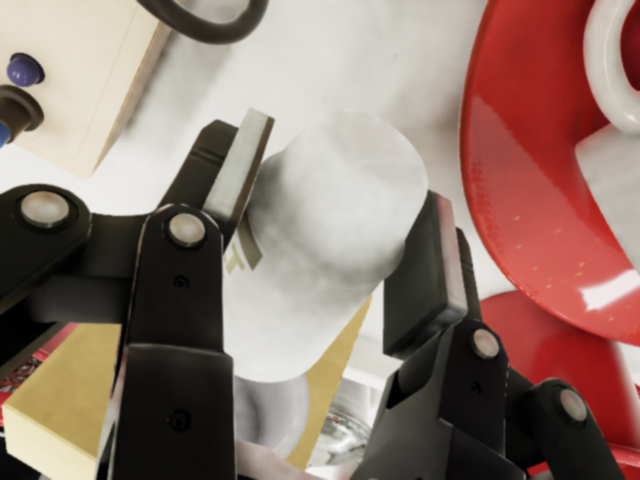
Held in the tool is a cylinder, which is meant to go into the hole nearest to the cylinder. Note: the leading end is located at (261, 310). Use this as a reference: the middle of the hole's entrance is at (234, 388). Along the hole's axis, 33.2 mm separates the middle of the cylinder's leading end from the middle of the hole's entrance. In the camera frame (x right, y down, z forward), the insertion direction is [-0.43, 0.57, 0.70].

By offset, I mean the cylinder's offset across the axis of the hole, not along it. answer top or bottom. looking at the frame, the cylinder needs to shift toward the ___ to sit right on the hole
bottom

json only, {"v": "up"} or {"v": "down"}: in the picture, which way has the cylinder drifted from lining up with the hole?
{"v": "up"}

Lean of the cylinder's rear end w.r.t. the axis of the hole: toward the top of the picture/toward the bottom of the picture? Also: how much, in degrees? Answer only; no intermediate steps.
up, 1 deg

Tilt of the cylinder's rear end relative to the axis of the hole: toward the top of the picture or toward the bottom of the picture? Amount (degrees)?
up, 1 deg

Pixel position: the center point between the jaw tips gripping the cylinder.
(335, 179)

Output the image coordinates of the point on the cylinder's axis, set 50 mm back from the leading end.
(334, 208)

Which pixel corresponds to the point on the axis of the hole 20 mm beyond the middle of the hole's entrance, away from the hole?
(254, 366)

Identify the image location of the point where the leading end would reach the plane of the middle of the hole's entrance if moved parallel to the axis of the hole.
(228, 354)

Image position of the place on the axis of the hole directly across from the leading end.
(269, 349)
